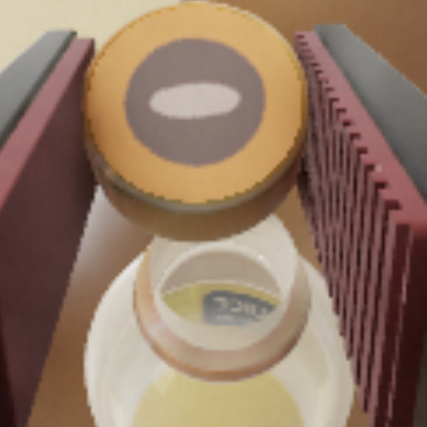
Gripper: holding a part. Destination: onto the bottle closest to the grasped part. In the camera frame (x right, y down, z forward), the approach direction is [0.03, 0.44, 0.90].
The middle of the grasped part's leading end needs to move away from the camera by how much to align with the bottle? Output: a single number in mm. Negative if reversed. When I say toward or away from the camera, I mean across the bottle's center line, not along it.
-8.1
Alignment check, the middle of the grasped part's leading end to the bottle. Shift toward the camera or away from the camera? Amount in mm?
toward, 8.1 mm
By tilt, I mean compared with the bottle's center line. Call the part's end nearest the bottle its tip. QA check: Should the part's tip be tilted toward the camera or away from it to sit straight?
The tip should be tilted 9.5° toward the camera.
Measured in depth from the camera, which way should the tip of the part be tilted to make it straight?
Toward the camera
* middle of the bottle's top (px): [221, 284]
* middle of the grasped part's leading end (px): [196, 141]
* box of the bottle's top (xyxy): [135, 208, 308, 368]
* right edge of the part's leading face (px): [303, 140]
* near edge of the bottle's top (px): [222, 369]
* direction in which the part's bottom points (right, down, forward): [0.03, 0.28, 0.96]
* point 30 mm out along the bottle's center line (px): [224, 210]
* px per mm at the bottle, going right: 5.3
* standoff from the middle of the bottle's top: 37.2 mm
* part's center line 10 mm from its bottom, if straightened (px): [195, 102]
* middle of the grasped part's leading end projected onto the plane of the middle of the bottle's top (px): [199, 246]
